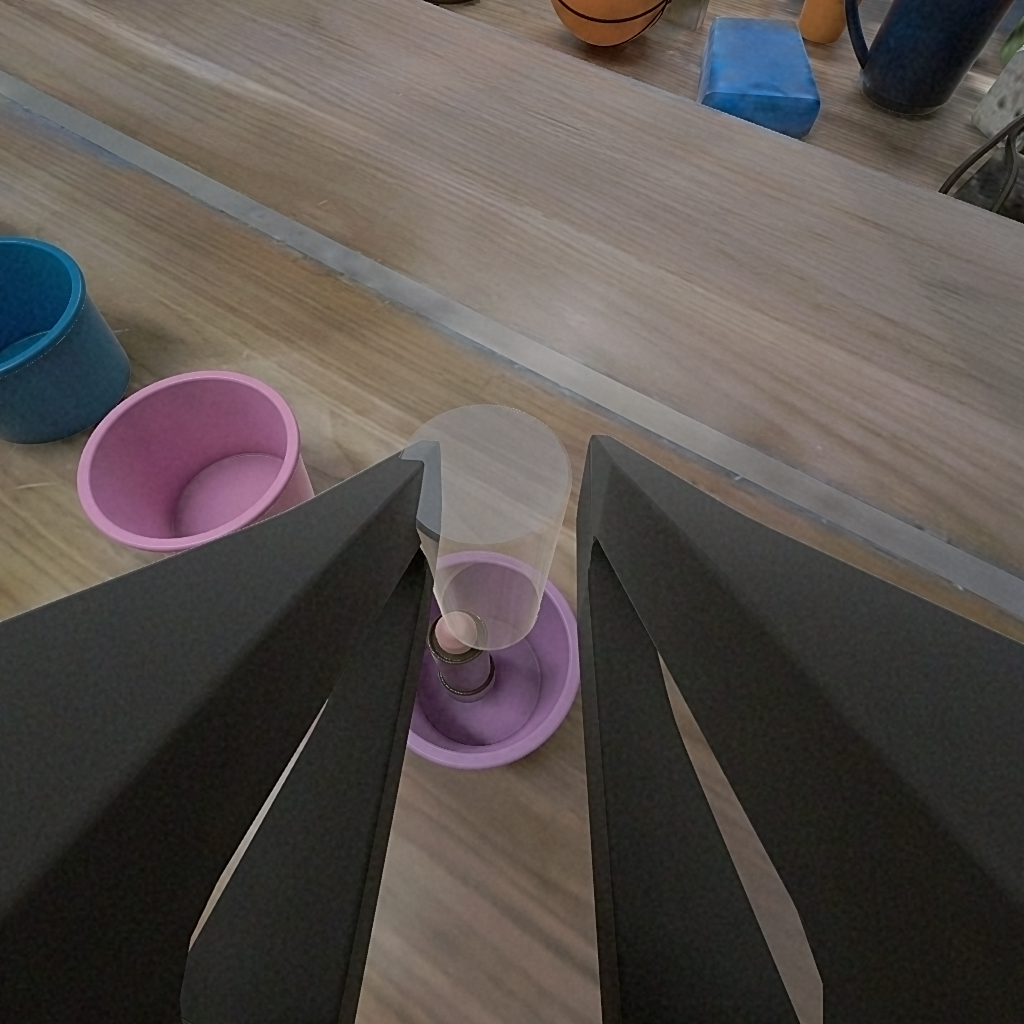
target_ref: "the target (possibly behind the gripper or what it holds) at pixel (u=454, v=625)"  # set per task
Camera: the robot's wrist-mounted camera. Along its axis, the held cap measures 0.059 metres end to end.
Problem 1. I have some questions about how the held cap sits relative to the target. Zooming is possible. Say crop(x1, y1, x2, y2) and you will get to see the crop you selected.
crop(400, 510, 570, 680)
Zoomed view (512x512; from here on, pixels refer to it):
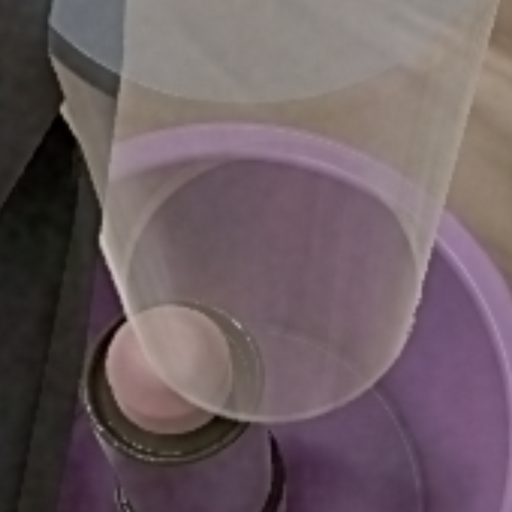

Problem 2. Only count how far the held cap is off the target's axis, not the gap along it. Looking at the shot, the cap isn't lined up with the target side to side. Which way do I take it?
Left

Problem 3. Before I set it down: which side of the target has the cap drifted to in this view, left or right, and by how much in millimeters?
Right, 9 millimeters

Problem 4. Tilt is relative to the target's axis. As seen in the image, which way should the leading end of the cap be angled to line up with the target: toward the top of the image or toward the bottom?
bottom

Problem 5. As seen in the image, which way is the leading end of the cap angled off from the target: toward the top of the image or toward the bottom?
top

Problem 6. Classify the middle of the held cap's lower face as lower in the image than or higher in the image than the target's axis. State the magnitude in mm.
lower, 2 mm

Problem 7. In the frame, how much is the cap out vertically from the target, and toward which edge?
2 mm, toward the bottom edge
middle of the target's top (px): (164, 347)
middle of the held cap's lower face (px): (272, 284)
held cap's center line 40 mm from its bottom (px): (273, 70)
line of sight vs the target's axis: 16°
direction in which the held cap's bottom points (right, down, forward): [-0.04, 0.41, 0.91]
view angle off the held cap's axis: 15°
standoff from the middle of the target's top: 25 mm
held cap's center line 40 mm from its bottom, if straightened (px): (272, 31)
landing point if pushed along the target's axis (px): (272, 375)
